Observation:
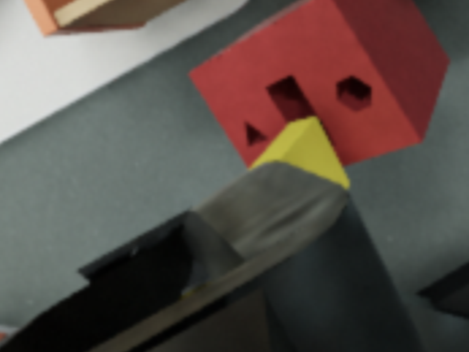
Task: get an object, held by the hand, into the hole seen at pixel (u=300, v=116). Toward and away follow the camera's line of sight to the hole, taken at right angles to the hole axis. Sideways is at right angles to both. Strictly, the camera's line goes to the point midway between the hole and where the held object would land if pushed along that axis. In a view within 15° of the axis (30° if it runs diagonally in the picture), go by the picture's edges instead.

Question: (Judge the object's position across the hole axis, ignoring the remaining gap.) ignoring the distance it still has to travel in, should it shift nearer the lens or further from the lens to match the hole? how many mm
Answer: nearer the lens, 3.0 mm
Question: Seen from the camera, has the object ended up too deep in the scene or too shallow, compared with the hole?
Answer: Too deep
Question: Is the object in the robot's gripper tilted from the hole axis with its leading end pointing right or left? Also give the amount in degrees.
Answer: Right, 1°
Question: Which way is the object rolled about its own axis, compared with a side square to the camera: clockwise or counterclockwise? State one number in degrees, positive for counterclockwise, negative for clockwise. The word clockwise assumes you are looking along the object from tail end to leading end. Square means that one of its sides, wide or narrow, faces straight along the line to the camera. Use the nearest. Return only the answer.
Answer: -34
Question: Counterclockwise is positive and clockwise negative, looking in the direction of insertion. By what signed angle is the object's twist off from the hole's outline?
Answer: -7°
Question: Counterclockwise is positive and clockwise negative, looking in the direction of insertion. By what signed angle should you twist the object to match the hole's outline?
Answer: +7°
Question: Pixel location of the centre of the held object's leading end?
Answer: (321, 151)
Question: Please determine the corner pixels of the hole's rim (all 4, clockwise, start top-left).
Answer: (264, 87), (291, 74), (337, 146), (307, 156)
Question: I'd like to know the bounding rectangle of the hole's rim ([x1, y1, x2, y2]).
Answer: [264, 74, 337, 156]
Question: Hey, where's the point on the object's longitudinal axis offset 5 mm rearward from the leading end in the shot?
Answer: (314, 160)
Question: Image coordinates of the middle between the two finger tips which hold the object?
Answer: (235, 268)
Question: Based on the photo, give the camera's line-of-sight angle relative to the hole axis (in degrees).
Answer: 40°
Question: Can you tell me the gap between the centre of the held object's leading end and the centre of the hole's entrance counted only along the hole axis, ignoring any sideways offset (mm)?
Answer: 3.6 mm
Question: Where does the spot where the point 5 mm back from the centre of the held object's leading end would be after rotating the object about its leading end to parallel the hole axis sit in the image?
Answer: (315, 160)
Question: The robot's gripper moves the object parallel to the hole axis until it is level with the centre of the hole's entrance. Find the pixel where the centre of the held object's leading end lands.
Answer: (325, 145)
